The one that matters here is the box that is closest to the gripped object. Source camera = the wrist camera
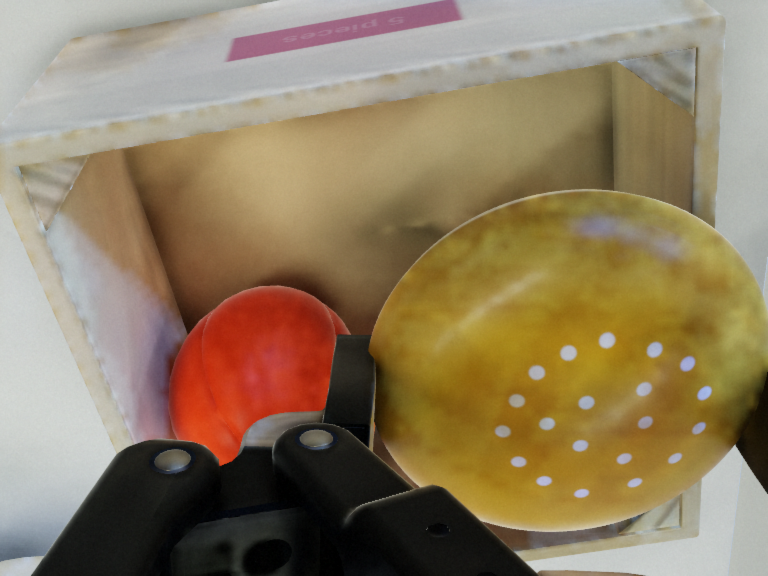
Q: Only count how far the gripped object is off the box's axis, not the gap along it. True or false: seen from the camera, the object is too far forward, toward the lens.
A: True
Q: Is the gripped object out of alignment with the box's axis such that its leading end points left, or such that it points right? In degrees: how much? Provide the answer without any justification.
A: 1° right
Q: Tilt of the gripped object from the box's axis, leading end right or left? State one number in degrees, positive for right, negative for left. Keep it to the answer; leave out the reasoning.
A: +1
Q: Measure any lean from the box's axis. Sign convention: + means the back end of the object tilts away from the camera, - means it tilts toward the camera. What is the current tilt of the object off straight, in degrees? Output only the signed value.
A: -2
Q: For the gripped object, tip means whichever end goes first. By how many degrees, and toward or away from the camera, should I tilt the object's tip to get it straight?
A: 2 degrees, toward the camera.
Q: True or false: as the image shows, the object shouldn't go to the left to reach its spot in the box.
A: False
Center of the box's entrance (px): (400,374)
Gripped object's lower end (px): (560,359)
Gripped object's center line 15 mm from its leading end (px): (578,412)
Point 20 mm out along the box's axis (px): (407,438)
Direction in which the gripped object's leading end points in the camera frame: [-0.02, -0.52, 0.85]
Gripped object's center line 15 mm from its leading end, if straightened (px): (579,413)
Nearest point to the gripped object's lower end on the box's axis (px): (407,438)
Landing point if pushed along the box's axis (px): (540,300)
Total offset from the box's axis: 33.5 mm
